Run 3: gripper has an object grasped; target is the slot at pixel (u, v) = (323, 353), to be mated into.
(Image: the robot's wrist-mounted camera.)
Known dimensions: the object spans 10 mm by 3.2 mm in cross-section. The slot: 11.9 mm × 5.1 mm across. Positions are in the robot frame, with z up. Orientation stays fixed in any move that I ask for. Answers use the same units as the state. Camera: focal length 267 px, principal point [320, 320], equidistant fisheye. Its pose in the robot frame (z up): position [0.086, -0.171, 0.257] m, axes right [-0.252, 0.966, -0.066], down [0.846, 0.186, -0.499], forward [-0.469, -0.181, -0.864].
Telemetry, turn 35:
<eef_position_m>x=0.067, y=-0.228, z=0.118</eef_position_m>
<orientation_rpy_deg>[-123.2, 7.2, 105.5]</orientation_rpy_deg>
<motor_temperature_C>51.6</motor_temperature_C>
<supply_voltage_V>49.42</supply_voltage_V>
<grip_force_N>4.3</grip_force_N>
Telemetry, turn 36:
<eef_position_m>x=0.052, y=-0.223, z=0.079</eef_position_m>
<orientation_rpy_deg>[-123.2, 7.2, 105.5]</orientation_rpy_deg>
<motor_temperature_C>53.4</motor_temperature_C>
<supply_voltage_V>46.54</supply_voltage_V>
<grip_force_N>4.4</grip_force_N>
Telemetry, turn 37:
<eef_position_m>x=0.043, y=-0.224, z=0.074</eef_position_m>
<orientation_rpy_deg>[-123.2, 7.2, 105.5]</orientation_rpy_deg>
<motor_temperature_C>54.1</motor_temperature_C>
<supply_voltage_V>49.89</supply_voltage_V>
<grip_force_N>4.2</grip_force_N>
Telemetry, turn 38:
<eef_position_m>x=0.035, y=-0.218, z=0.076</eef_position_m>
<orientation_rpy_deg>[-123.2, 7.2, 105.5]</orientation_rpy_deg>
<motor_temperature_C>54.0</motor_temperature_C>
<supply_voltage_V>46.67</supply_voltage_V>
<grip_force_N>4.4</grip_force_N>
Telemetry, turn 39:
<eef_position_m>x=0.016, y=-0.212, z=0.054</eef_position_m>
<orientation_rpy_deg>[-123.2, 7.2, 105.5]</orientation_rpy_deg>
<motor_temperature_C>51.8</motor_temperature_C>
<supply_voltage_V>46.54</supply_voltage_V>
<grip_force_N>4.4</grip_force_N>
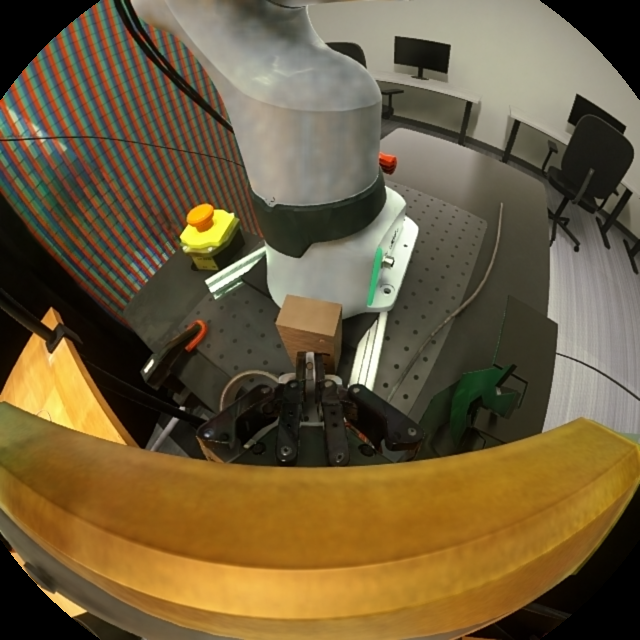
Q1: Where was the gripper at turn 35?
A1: x=0.067, y=-0.228, z=0.118
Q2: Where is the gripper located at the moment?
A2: x=0.016, y=-0.212, z=0.054
